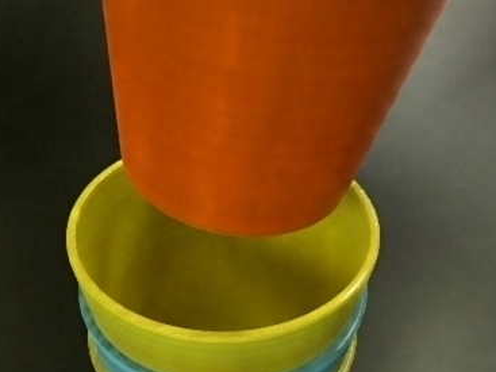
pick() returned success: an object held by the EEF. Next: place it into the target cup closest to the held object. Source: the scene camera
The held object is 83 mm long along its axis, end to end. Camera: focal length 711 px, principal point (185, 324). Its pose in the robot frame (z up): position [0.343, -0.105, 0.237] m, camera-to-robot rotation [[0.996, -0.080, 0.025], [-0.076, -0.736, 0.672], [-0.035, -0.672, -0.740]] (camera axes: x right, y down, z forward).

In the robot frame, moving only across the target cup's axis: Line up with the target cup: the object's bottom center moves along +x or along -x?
-x
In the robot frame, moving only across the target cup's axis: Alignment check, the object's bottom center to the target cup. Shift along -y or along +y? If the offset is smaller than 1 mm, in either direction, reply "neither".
-y
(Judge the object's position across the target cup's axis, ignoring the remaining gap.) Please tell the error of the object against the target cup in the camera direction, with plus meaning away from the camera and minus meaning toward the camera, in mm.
+6.1 mm
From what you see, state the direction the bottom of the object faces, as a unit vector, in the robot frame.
[-0.14, 0.00, -0.99]
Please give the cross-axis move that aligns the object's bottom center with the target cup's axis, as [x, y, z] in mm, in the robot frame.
[-3.7, -5.7, 0.0]
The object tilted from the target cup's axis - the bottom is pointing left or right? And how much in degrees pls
8° left
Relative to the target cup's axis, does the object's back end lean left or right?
right
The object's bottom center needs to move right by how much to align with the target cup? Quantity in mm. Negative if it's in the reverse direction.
-2.9
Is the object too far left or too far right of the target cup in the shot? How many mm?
Right, 2.9 mm
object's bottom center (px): (234, 167)
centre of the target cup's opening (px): (221, 222)
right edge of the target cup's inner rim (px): (370, 222)
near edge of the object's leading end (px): (234, 239)
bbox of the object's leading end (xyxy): [122, 108, 343, 240]
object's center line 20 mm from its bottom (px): (247, 92)
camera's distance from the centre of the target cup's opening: 18.1 cm
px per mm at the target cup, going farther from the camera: 2.6
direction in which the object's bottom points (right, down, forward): [-0.10, 0.68, 0.73]
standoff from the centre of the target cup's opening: 12.2 mm
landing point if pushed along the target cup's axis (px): (233, 206)
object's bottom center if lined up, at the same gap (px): (221, 182)
